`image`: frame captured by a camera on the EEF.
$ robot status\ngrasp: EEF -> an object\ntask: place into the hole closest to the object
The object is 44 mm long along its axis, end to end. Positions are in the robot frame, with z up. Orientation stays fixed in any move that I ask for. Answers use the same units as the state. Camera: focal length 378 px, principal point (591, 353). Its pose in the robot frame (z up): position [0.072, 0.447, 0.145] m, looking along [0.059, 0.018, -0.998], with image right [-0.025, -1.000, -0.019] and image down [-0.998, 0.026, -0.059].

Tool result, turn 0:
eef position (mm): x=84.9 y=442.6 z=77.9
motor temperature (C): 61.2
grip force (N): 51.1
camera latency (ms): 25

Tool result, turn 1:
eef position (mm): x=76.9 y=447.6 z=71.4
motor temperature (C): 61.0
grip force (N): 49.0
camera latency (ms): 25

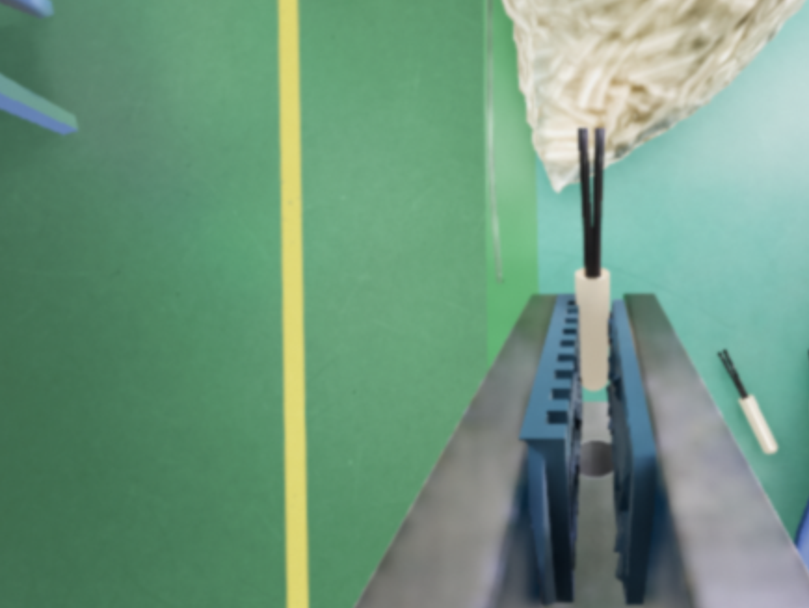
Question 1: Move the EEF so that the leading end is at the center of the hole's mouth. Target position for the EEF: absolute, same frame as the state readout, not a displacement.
x=59.4 y=447.8 z=55.8

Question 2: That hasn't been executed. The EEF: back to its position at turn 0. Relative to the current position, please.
x=8.0 y=-5.0 z=6.5
